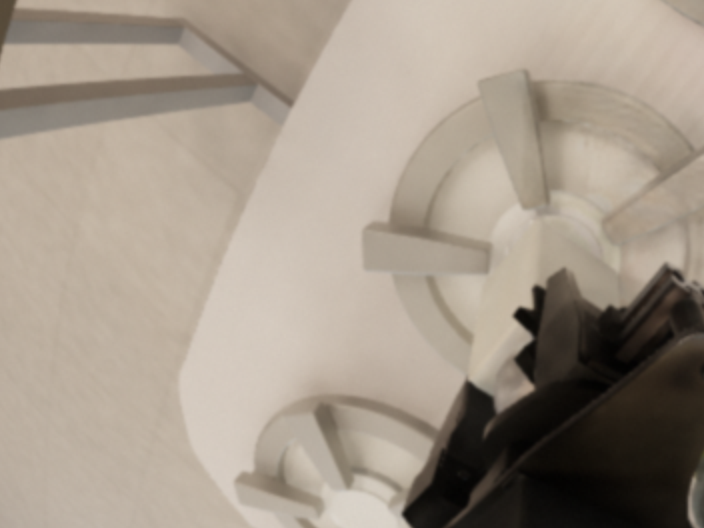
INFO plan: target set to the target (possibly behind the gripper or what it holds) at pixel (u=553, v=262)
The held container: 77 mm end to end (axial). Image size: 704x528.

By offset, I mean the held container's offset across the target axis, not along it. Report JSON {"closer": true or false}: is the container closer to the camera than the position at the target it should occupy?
{"closer": false}

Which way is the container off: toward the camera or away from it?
Away from the camera, 2.4 mm.
